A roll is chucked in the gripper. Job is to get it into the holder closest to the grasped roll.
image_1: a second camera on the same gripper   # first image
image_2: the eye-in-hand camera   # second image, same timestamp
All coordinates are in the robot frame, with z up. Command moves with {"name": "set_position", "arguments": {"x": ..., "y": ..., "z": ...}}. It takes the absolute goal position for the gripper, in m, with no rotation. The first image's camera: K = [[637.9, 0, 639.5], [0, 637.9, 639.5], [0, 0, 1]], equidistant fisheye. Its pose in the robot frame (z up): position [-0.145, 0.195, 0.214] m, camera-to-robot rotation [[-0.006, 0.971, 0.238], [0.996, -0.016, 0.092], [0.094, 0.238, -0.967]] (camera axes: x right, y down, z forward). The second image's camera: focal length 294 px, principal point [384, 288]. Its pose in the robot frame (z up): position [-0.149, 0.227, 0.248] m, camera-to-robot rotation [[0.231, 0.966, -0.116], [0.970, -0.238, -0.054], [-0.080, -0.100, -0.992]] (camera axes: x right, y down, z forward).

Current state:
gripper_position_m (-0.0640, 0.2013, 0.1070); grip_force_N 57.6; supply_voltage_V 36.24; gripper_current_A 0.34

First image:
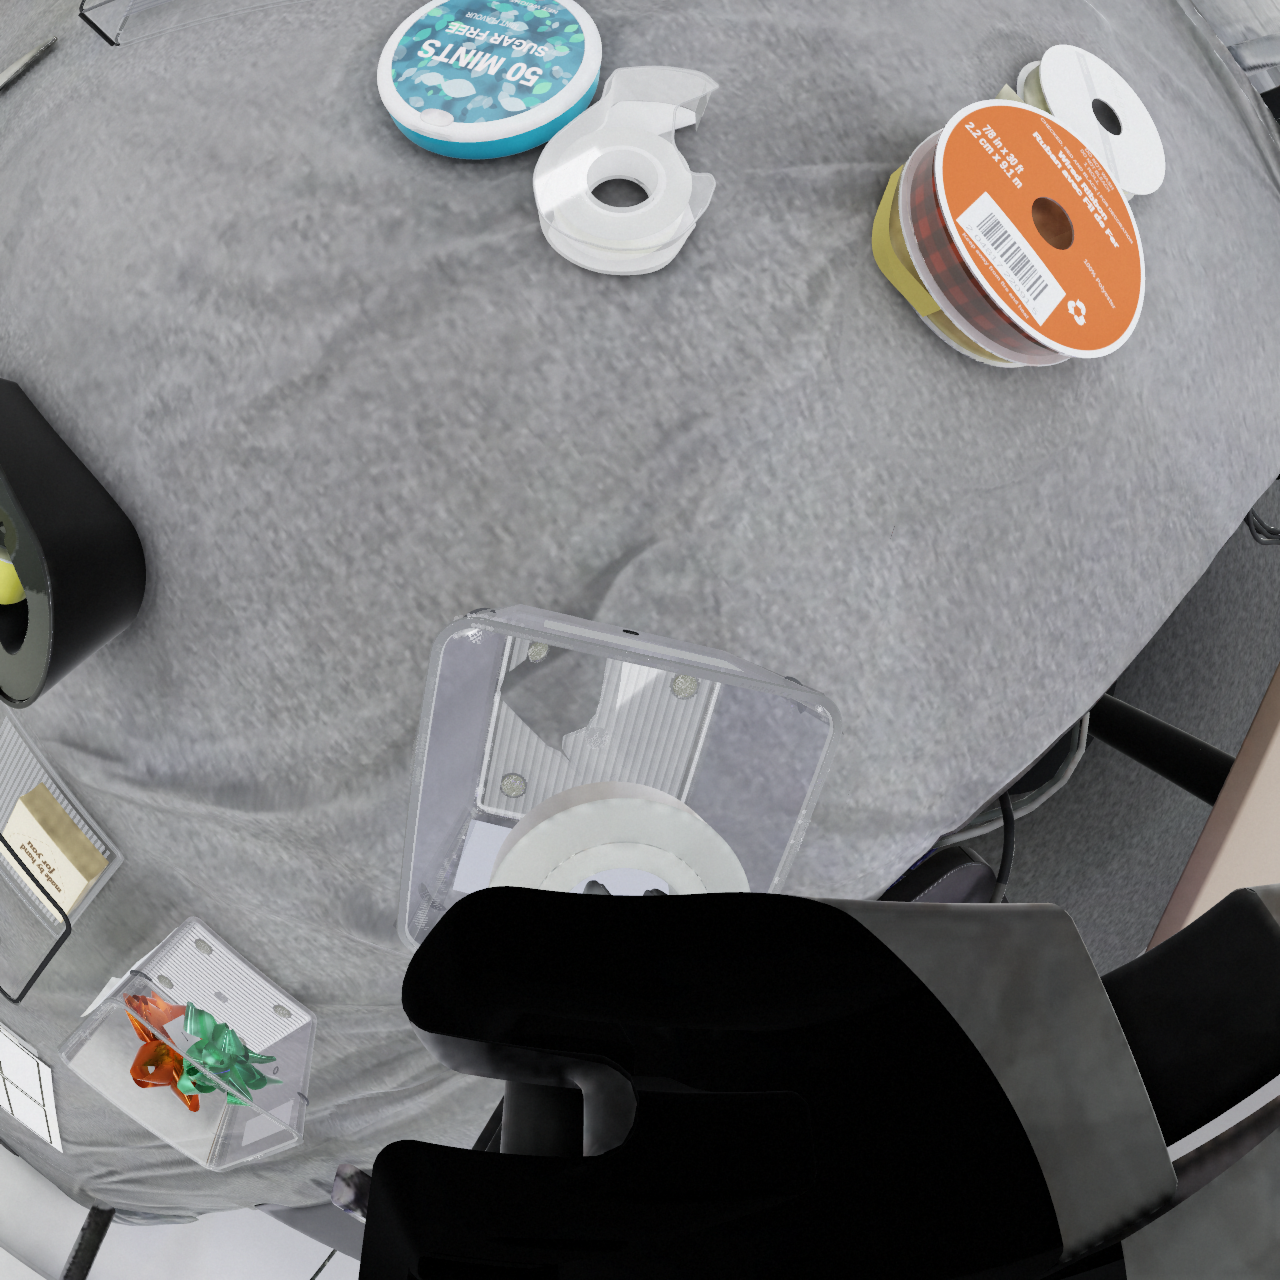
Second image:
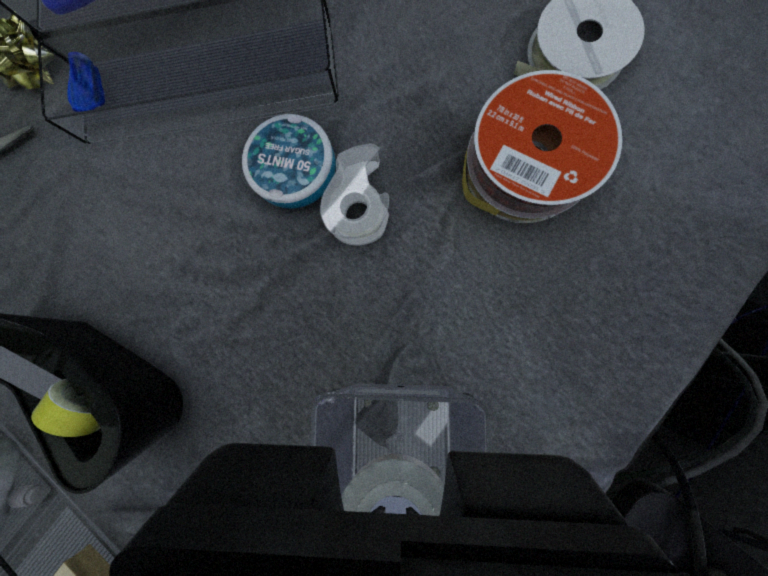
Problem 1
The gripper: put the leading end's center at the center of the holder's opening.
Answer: {"name": "set_position", "arguments": {"x": -0.0644, "y": 0.2013, "z": 0.0862}}
